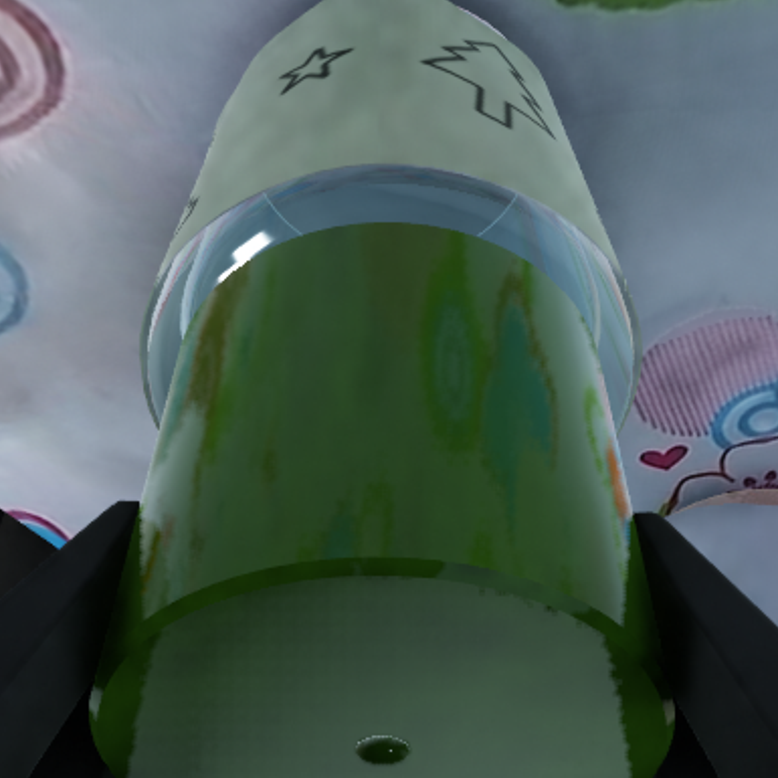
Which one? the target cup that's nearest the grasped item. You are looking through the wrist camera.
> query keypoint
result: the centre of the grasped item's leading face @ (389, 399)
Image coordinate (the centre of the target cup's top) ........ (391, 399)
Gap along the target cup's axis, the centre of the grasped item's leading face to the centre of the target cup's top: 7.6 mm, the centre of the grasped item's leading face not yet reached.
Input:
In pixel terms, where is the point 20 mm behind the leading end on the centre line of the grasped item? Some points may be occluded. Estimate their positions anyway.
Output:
(386, 526)
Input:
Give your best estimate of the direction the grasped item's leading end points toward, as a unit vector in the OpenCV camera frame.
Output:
[0.00, -0.62, 0.79]
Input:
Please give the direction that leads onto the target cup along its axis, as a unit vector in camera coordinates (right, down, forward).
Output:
[-0.01, -0.61, 0.79]
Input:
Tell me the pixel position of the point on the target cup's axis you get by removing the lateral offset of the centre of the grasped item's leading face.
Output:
(391, 440)
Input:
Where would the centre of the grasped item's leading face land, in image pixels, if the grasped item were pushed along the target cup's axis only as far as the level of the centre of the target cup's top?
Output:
(389, 359)
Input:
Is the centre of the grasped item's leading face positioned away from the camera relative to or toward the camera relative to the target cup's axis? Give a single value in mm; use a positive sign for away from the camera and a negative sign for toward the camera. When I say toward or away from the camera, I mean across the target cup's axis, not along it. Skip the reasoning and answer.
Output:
-7
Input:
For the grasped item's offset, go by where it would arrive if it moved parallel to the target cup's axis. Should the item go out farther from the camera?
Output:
Yes
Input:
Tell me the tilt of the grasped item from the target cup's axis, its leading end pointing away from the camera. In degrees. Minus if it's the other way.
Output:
-1
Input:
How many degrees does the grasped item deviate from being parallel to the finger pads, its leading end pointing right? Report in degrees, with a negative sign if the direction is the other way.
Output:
-1
